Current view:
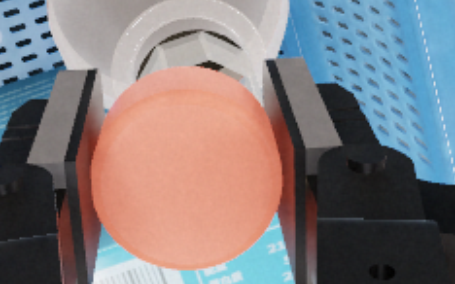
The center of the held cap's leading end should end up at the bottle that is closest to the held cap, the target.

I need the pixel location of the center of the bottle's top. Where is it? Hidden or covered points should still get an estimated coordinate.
(204, 114)

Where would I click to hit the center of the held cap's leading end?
(187, 147)

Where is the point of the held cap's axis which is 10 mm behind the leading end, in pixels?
(186, 169)

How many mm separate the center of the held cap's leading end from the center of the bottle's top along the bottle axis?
14.4 mm

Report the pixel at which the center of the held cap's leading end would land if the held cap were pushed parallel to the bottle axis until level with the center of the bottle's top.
(178, 113)

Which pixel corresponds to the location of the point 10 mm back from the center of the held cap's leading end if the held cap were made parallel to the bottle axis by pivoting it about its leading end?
(194, 175)

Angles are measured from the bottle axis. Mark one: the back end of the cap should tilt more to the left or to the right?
right

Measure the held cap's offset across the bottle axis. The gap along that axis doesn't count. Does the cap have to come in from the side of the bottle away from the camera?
No

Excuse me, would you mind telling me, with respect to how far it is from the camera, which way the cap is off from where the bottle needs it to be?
Too near the camera

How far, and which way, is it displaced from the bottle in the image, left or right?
4.6 mm left

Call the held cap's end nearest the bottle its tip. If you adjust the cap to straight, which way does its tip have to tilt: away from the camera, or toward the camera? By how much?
Toward the camera, 7.1 degrees

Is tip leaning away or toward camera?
away
